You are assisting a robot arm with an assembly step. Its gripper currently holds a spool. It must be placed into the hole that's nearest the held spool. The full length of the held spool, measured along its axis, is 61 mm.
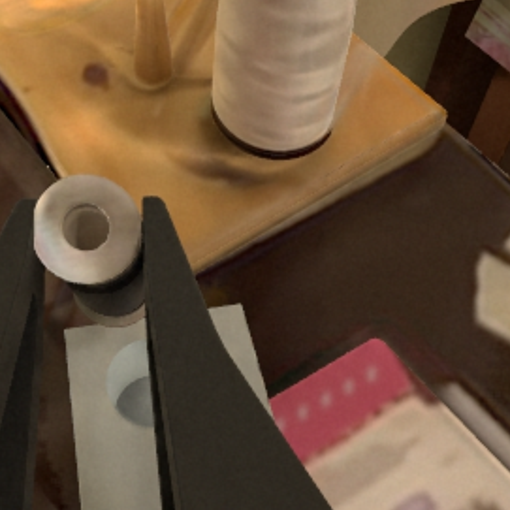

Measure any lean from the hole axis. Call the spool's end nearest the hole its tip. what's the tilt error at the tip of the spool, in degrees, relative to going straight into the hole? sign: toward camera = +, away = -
-20°

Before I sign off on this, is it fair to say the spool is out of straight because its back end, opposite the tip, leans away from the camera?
No

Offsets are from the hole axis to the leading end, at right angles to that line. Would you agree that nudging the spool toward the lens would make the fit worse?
No

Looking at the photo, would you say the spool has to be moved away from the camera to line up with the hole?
No

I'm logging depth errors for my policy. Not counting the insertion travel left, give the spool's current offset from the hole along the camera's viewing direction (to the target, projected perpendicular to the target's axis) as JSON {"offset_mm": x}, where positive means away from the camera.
{"offset_mm": 10}

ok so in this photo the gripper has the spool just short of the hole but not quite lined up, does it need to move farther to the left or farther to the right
farther to the right

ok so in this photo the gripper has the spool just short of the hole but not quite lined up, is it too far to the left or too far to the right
too far to the left

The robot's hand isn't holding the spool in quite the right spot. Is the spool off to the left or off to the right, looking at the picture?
It's off to the left.
